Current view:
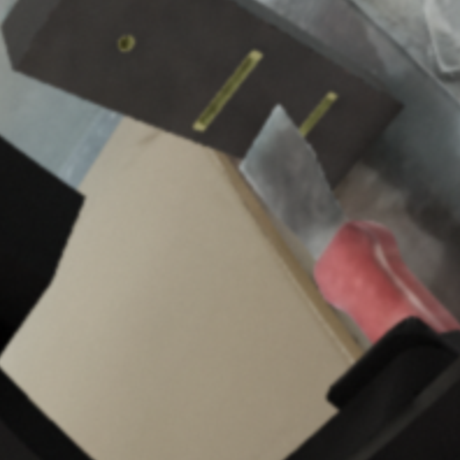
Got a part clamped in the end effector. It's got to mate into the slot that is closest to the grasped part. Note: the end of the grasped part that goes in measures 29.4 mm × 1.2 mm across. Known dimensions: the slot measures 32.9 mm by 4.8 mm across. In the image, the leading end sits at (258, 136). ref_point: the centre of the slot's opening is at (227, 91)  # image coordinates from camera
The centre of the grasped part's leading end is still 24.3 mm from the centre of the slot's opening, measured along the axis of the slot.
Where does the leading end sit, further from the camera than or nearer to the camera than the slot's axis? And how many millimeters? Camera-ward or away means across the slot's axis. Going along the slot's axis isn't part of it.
Further, 3.0 mm

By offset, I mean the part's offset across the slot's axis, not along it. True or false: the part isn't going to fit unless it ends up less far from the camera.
True

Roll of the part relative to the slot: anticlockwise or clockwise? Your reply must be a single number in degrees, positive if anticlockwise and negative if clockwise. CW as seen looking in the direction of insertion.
10.7

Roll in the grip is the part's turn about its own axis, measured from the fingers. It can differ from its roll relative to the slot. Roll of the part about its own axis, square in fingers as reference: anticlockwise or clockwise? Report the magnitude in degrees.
Anticlockwise, 10.5 degrees

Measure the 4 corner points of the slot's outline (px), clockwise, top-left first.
(249, 55), (257, 60), (206, 125), (197, 122)

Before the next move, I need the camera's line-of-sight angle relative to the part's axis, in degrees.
47.8 degrees

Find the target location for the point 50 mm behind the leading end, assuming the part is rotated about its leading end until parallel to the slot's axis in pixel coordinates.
(332, 233)

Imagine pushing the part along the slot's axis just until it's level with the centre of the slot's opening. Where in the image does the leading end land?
(229, 96)
